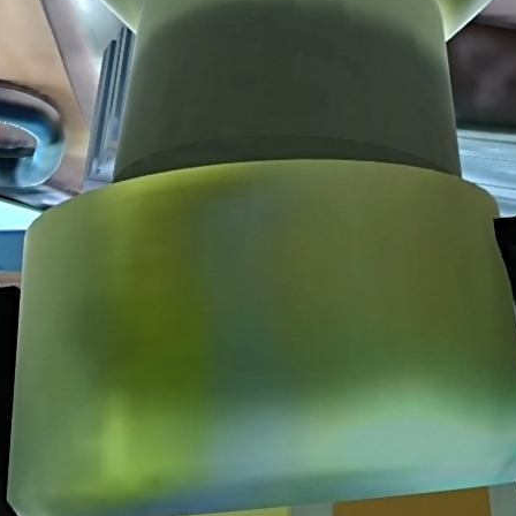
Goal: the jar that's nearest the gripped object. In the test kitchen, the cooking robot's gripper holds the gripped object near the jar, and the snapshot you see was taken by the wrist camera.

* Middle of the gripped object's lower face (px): [268, 237]
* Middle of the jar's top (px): [287, 204]
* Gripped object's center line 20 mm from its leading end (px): [280, 464]
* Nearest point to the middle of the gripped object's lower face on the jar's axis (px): [286, 252]
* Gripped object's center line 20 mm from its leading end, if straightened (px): [261, 464]
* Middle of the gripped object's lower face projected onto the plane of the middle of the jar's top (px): [270, 188]
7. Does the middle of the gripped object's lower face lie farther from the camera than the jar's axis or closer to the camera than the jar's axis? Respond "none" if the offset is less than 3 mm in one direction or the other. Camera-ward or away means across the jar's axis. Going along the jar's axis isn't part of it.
Closer
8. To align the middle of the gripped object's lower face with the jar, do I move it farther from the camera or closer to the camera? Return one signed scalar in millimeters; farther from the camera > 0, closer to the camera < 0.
+4.9
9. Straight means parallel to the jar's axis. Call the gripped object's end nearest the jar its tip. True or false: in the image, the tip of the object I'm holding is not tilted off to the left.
False
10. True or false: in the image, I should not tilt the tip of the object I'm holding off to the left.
True
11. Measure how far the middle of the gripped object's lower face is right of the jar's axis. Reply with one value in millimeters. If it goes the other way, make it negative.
-1.9
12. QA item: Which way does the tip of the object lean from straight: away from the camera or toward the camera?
The tip leans 3° toward the camera.
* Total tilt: 6°
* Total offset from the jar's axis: 5.3 mm
